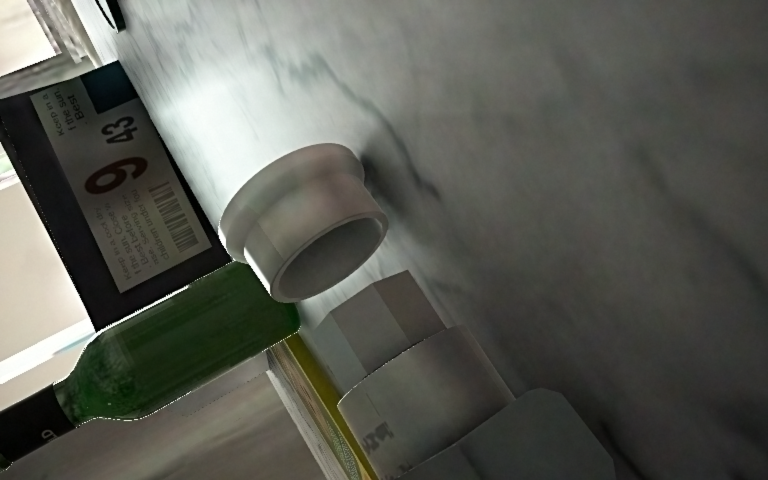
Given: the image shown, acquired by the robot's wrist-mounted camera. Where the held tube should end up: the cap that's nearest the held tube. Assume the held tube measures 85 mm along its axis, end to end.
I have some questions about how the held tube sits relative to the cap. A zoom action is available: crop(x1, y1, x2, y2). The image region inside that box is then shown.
crop(190, 140, 530, 480)
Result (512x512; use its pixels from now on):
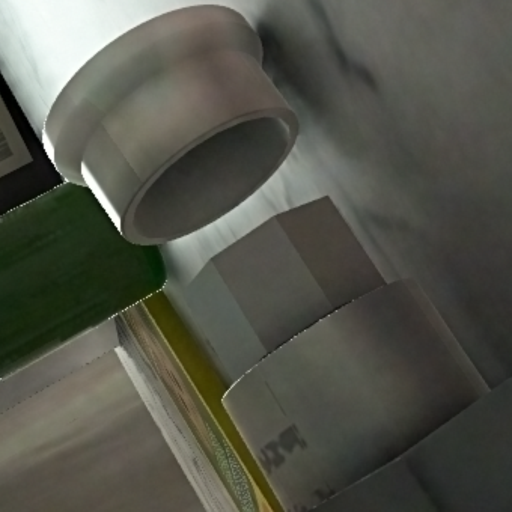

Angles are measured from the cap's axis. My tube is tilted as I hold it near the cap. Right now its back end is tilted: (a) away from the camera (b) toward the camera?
a

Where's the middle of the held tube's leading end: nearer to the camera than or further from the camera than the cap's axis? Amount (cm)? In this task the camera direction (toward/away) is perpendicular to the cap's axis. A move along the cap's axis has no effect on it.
0.3 cm nearer

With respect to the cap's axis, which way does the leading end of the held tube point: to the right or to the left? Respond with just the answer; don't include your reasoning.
right

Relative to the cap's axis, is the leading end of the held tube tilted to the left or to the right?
right
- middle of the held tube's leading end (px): (262, 249)
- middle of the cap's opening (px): (213, 179)

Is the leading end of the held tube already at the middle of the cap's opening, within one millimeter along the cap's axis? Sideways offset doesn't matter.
no
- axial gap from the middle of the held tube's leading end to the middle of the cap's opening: 1.3 cm
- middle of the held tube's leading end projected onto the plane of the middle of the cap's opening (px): (208, 173)
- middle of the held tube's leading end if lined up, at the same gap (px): (266, 254)
